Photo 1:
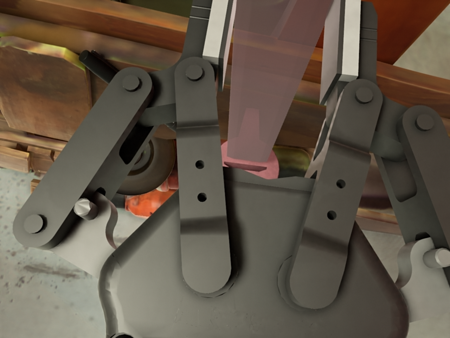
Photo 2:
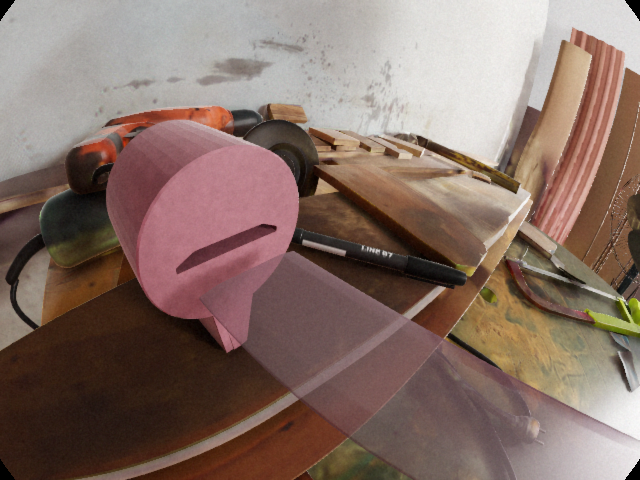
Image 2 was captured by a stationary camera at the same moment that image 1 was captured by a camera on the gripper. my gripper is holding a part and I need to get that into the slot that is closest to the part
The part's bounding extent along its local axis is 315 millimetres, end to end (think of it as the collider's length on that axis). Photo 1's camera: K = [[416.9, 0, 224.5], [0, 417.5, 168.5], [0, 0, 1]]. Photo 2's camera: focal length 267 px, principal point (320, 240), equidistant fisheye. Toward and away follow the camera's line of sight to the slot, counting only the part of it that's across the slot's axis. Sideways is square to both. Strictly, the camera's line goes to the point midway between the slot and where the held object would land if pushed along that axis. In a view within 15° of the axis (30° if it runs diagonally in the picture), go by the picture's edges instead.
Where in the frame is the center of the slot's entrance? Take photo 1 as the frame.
(245, 167)
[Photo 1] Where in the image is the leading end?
(246, 159)
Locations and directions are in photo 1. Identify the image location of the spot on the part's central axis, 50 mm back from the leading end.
(250, 141)
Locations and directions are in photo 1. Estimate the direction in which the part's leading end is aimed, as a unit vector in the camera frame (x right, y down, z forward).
[-0.01, 0.24, 0.97]
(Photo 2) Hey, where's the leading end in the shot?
(251, 271)
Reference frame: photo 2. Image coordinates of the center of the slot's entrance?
(230, 243)
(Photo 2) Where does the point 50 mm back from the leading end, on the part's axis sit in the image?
(403, 378)
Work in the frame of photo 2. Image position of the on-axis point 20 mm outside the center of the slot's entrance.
(273, 279)
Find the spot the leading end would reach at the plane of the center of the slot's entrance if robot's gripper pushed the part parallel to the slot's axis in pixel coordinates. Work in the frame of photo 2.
(230, 252)
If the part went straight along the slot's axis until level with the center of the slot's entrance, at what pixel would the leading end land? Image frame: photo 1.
(246, 163)
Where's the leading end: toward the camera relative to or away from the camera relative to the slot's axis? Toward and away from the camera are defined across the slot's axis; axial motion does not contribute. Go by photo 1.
Away
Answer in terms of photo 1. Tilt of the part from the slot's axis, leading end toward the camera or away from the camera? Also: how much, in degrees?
Away, 5 degrees
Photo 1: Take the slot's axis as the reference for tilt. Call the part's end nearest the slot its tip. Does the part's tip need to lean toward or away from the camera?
It needs to lean toward the camera.
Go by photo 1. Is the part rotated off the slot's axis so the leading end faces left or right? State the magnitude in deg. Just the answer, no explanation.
Left, 1 degree
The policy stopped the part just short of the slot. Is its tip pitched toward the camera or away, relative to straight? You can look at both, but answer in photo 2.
Its tip is pitched away from the camera.
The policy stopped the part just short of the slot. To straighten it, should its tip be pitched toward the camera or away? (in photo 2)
Its tip should be pitched toward the camera.
